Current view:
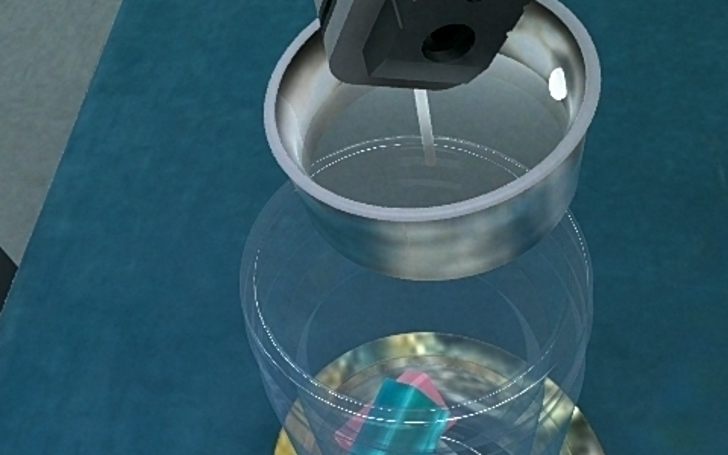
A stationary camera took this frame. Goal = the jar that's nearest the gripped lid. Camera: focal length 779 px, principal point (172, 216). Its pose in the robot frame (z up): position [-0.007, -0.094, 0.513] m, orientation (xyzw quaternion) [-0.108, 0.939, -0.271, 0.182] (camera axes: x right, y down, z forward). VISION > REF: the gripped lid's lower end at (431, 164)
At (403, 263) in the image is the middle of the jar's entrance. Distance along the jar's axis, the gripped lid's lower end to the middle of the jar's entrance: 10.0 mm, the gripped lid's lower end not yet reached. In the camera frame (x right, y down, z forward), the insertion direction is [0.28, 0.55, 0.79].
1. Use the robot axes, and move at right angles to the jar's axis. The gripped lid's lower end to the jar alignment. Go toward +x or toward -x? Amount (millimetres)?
2.9 mm +x
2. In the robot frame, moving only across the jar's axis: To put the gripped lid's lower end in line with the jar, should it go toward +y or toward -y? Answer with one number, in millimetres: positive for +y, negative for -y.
+15.3
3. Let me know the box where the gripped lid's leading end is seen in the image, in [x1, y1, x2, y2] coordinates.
[300, 64, 579, 280]
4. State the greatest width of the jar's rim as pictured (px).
314
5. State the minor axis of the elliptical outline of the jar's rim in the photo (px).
258
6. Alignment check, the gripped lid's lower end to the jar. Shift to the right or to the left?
left
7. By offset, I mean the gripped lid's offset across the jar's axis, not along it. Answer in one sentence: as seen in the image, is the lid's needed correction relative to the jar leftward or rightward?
Its needed correction is leftward.
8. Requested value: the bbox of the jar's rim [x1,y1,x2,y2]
[256, 146, 570, 404]
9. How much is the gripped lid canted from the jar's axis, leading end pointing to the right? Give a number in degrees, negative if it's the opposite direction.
+4
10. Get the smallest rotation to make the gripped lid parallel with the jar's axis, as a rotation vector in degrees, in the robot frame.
[1, -4, 0]
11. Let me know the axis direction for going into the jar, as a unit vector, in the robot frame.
[0.00, 0.00, -1.00]
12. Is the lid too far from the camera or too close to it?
Too far from the camera, by 14.4 mm.
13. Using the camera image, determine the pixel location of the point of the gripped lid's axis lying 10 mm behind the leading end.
(426, 129)
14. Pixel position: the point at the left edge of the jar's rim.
(256, 269)
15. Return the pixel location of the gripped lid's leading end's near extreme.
(440, 280)
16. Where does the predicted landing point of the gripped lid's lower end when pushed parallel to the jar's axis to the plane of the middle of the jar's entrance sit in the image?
(432, 196)
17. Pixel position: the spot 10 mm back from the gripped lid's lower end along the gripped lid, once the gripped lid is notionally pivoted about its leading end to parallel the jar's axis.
(430, 128)
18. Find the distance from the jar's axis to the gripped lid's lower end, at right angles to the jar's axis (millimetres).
15.5
